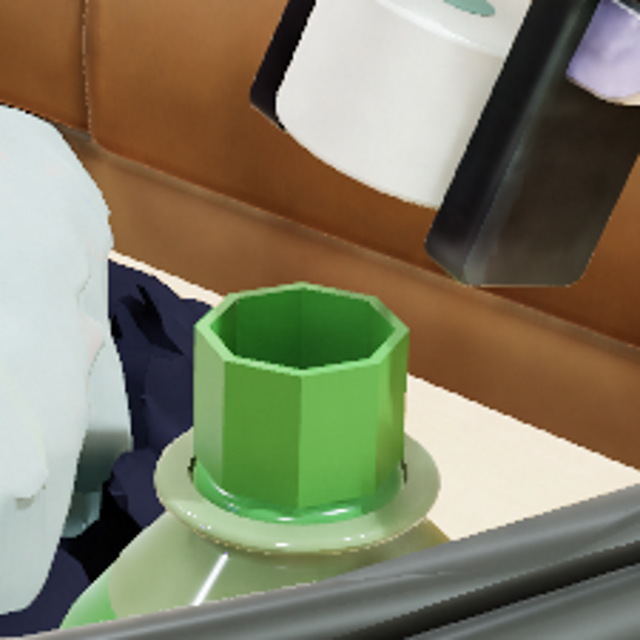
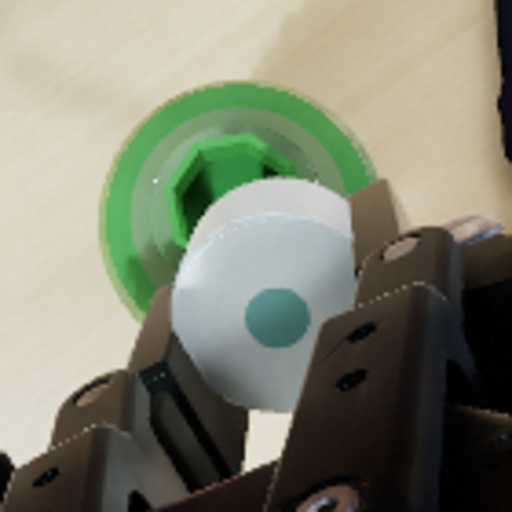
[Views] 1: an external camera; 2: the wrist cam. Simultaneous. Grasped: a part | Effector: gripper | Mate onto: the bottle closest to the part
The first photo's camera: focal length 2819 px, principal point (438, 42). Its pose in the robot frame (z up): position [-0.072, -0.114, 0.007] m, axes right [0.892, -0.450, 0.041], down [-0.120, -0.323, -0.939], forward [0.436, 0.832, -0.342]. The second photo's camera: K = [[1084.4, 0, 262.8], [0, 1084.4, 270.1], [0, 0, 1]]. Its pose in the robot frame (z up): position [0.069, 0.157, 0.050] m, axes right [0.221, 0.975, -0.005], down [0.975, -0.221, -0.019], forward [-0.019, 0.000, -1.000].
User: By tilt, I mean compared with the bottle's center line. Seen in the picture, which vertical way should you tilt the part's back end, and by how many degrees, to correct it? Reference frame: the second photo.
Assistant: Up, 20°

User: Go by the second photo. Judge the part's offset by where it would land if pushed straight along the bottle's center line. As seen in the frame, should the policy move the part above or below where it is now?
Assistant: Above
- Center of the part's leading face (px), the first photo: (391, 152)
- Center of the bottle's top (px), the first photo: (302, 327)
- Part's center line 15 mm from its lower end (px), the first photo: (440, 40)
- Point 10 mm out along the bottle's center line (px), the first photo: (304, 249)
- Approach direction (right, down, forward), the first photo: [-0.04, 0.94, 0.34]
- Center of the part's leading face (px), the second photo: (282, 269)
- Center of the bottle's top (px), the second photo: (234, 202)
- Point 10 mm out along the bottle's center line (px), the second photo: (232, 197)
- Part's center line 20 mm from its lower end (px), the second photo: (277, 316)
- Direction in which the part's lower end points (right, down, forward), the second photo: [0.05, -0.33, 0.94]
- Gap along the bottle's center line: 18 mm
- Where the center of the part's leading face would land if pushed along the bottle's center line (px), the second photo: (280, 271)
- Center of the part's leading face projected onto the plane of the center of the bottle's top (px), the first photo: (386, 291)

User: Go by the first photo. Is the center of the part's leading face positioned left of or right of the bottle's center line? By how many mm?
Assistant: Right, 10 mm

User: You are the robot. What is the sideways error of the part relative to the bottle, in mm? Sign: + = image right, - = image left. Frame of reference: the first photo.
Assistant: +10 mm

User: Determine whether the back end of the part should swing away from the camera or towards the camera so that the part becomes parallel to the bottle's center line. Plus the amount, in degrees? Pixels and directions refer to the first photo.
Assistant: Towards, 2 degrees

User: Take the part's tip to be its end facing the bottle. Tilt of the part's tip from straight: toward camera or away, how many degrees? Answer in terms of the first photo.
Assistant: Toward, 2°
